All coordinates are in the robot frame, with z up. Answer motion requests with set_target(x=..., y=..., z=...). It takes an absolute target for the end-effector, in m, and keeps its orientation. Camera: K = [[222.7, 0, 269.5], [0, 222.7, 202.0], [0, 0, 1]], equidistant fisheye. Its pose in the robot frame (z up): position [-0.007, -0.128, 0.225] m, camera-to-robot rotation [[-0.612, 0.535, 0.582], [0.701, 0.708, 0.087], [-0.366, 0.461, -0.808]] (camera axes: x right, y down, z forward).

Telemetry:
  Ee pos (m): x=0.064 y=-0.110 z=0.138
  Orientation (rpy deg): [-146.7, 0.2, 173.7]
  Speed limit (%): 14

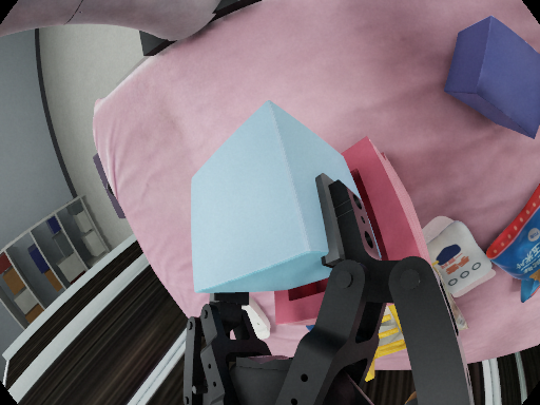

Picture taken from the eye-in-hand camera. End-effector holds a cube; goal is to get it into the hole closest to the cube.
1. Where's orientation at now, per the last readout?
[-146.7, 0.2, 173.7]
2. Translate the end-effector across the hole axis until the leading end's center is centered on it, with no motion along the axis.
set_target(x=0.063, y=-0.107, z=0.143)
